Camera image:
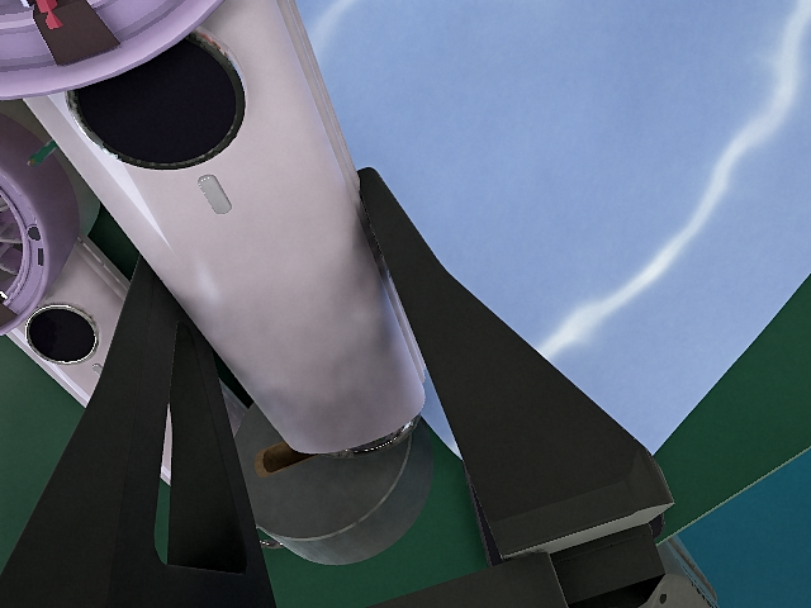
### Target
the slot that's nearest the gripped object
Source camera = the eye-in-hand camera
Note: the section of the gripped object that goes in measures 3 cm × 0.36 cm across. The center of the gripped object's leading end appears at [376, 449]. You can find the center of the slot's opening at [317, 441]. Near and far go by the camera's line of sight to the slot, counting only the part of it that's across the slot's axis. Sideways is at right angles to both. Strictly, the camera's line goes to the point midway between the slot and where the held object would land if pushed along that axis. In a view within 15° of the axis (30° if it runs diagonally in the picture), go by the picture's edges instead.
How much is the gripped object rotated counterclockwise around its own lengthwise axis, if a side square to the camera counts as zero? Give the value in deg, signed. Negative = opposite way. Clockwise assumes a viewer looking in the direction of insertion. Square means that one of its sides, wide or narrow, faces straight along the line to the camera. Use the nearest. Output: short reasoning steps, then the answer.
Across its leading end, its midline runs from [354, 456] to [399, 442]
Square to the camera, that would run from [356, 461] to [397, 437]
So it's rolled about 14° clockwise
Answer: -14

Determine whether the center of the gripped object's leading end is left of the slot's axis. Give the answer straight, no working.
No

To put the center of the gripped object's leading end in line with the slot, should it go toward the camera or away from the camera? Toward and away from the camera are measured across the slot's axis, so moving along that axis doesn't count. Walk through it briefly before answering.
Leading end at [376, 449], slot at [317, 441]
Gap along the axis ≈ 2.6 mm
Pushed straight in, it lands at [379, 453]
Its miss has a component of 50.8 px toward the camera
Scale that way ≈ 3.05 px/mm
Offset = 50.8 / 3.05 = 16.7 mm
Answer: Away

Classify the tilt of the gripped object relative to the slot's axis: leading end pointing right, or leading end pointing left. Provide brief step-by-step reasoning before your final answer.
Leading end at [376, 449]
50 mm back along its center line: [320, 349]
If it were straight, that would be at [302, 358]
The difference has a component of 18.7 px right
At about 4.66 px/mm, that's 18.7 / 4.66 = 4.0 mm
Its back end leans asin(4.0 / 50) = 5° that way, so its leading end points left
Answer: Left

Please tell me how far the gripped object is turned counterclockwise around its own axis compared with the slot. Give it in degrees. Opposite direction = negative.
-1
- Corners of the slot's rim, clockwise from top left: [261, 451], [369, 408], [375, 431], [265, 475]
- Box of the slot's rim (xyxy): [261, 408, 375, 475]
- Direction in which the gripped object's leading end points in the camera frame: [0.21, 0.59, 0.78]
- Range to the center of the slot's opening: 20.9 cm
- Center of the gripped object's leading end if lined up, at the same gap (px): [313, 437]
